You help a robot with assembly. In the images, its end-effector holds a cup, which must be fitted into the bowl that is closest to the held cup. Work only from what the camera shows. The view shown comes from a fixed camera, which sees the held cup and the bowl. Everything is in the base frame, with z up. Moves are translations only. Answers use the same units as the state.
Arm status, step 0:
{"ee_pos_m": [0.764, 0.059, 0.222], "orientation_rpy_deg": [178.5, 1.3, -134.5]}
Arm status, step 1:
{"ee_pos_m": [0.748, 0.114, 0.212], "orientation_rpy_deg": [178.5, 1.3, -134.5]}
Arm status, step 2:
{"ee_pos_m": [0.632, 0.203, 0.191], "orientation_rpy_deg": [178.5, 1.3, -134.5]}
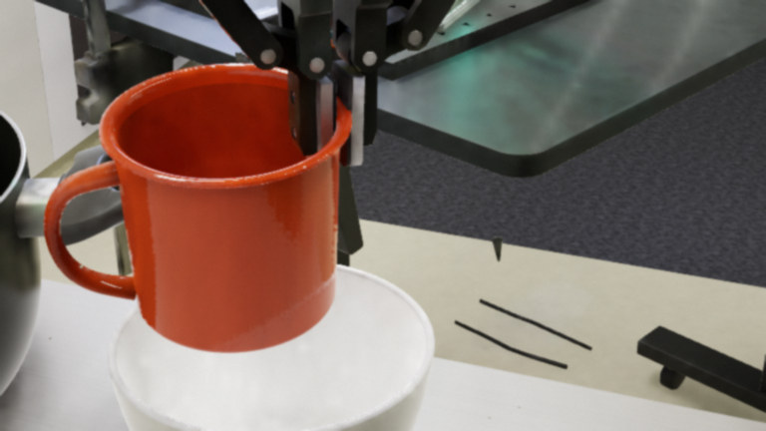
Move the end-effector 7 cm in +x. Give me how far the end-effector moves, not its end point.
[0.070, 0.000, 0.000]
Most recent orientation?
[178.5, 1.3, -134.5]
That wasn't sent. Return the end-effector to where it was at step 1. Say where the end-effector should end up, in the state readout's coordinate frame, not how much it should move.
[0.748, 0.114, 0.212]
